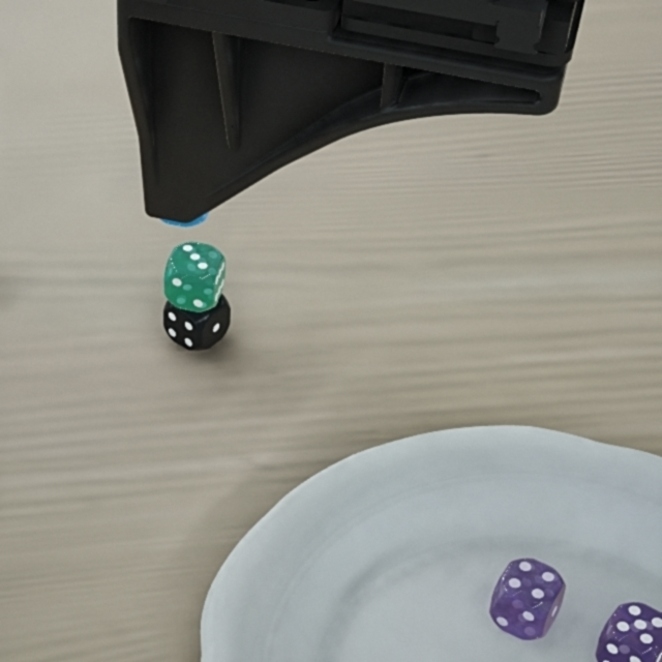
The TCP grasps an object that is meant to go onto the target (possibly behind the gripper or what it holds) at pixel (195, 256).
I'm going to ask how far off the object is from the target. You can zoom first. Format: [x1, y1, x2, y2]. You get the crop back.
[120, 160, 260, 300]
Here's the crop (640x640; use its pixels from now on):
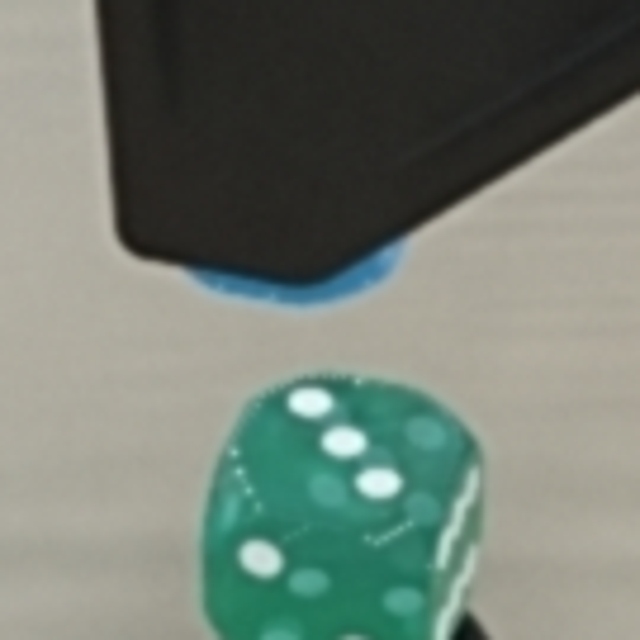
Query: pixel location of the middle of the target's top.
[344, 442]
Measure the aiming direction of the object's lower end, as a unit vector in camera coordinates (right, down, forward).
[-0.05, 0.74, 0.67]
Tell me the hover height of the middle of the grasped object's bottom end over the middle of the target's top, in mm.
15 mm
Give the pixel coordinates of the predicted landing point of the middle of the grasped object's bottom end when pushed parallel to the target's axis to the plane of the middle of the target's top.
[289, 430]
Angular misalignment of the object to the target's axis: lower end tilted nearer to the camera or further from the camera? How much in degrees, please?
0 degrees
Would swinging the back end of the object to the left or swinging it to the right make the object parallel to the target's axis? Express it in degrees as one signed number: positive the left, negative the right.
-1
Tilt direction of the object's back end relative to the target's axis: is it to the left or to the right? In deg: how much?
Left, 1 degree
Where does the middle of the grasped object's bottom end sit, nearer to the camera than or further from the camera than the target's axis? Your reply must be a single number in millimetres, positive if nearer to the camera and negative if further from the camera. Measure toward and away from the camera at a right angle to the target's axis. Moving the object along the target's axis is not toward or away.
-1
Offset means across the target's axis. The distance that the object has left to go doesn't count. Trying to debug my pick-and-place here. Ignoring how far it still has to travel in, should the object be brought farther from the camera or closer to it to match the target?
Closer
